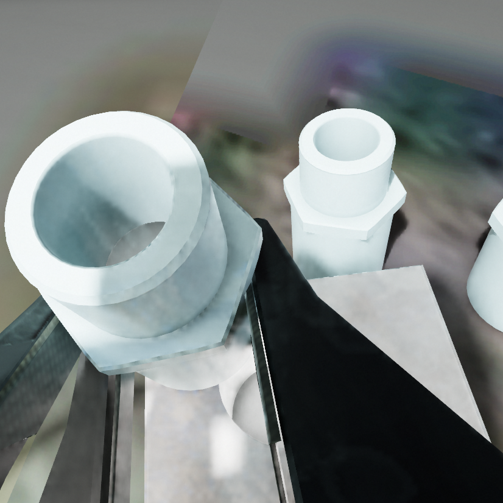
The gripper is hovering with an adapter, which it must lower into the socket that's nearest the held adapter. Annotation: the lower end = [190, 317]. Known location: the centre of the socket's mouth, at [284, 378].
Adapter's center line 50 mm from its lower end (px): [127, 232]
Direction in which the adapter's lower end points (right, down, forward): [0.20, 0.39, 0.90]
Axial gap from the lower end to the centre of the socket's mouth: 26 mm
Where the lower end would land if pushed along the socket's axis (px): [207, 363]
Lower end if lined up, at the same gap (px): [279, 333]

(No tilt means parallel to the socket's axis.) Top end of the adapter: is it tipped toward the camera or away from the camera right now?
toward

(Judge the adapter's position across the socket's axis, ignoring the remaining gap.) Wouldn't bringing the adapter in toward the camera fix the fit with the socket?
Yes

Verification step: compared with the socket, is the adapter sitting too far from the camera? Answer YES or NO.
YES

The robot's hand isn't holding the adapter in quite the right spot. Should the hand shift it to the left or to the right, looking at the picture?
It should shift it to the right.

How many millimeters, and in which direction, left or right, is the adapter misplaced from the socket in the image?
18 mm, left
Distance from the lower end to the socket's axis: 20 mm
